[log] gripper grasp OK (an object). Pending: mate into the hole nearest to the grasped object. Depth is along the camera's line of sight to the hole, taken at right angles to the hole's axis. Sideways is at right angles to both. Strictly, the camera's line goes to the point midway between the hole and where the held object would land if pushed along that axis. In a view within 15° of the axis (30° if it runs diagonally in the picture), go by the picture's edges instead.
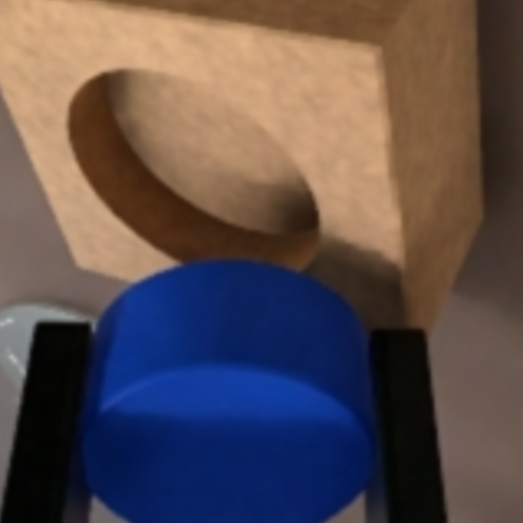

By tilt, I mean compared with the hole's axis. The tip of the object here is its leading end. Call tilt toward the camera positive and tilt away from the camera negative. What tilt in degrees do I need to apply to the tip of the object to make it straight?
+19°
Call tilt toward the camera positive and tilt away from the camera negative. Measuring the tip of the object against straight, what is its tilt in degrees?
-19°
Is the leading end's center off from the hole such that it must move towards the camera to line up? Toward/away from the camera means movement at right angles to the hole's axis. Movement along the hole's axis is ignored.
yes
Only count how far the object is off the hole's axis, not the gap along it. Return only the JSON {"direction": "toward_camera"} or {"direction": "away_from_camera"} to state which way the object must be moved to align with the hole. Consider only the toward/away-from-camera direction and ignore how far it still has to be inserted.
{"direction": "toward_camera"}
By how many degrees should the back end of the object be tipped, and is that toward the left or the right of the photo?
21°, toward the left.
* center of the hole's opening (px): (190, 184)
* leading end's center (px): (230, 359)
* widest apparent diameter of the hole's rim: 290 px
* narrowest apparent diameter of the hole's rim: 162 px
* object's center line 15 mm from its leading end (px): (227, 452)
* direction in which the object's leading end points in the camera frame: [-0.03, -0.62, 0.78]
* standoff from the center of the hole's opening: 12.1 mm
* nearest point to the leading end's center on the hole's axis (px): (143, 247)
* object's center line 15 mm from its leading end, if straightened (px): (176, 450)
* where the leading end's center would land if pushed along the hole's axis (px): (269, 294)
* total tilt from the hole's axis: 28°
